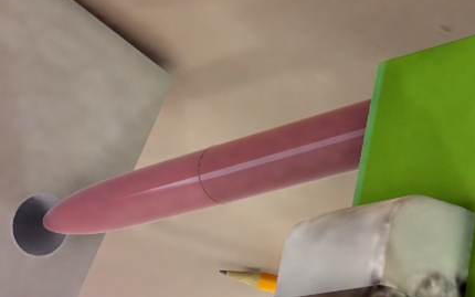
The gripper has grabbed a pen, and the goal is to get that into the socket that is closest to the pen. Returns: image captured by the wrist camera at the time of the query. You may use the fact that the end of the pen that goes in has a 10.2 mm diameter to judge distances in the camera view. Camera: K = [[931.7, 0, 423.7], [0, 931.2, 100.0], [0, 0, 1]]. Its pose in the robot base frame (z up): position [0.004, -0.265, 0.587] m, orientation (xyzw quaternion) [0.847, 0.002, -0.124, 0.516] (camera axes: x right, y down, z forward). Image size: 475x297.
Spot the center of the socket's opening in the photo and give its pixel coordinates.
(41, 225)
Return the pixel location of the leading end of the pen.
(49, 222)
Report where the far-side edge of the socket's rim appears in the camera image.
(68, 224)
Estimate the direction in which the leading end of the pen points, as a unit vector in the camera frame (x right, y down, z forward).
[-0.78, 0.23, 0.59]
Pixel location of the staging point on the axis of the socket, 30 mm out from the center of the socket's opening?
(131, 223)
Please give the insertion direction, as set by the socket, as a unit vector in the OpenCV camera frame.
[-0.81, 0.09, 0.57]
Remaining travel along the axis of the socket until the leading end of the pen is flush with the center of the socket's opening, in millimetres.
5.8 mm
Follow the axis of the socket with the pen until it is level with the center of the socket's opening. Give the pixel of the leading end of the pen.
(33, 222)
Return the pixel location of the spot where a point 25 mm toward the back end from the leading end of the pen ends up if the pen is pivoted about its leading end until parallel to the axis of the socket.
(126, 220)
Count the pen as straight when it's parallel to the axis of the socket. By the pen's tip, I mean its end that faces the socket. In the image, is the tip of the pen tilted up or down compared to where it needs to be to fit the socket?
down
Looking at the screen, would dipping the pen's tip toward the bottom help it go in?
No
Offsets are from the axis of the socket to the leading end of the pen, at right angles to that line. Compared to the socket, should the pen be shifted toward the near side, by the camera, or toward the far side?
Toward the far side, 1.7 mm.
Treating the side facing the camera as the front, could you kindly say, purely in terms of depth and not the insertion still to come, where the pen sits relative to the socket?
In front of it
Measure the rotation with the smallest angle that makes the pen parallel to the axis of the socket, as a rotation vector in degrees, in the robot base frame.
[3, -5, -6]
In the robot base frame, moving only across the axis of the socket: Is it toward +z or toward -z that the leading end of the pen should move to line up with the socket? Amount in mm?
0.1 mm -z
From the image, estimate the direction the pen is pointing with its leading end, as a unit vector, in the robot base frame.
[-0.84, -0.52, 0.10]
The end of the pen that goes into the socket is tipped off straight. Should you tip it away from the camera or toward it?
toward
